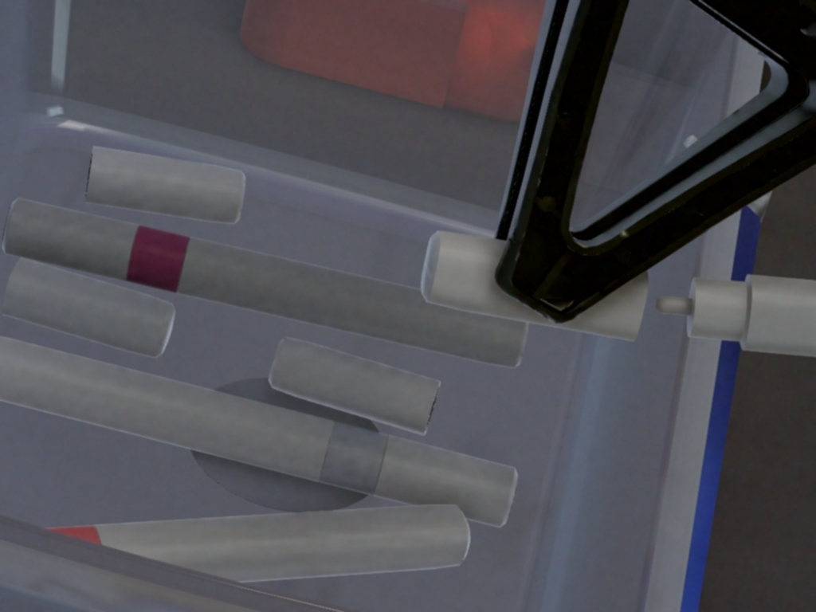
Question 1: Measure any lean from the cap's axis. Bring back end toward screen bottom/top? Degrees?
Toward screen bottom, 5°

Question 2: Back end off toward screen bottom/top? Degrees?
Toward screen top, 5°

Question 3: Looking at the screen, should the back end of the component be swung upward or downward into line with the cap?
downward

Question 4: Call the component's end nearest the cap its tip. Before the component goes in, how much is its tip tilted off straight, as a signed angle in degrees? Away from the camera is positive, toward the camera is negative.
+5°

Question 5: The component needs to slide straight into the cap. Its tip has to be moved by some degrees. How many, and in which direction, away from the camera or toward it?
5 degrees, toward the camera.

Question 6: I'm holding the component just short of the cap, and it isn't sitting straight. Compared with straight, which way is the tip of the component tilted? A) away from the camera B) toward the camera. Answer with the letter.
A
